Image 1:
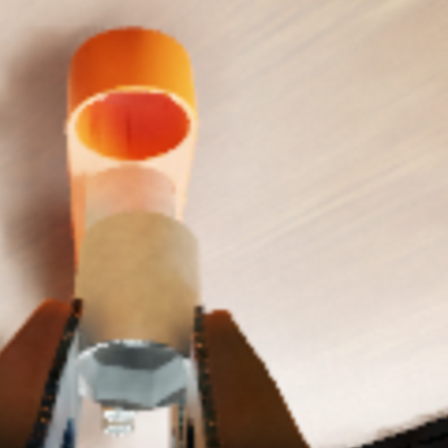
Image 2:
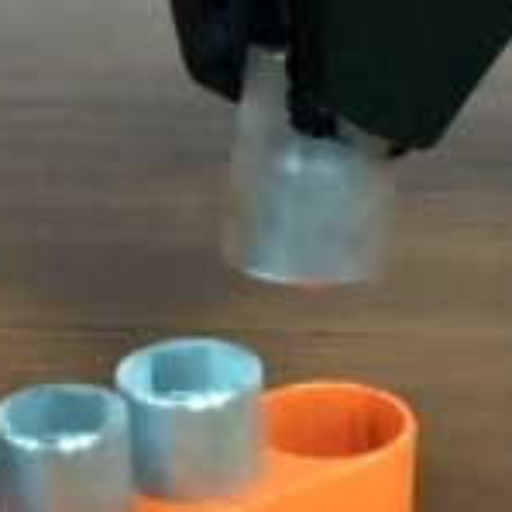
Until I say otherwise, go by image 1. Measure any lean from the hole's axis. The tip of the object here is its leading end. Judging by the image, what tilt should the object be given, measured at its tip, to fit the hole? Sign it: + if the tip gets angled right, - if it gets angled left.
-3°
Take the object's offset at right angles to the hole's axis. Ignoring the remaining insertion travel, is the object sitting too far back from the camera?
Yes.
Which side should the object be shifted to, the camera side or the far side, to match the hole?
The camera side, 3.4 mm.
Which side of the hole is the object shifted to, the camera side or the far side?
The far side, 3.4 mm.
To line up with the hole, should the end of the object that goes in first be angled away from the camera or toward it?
toward
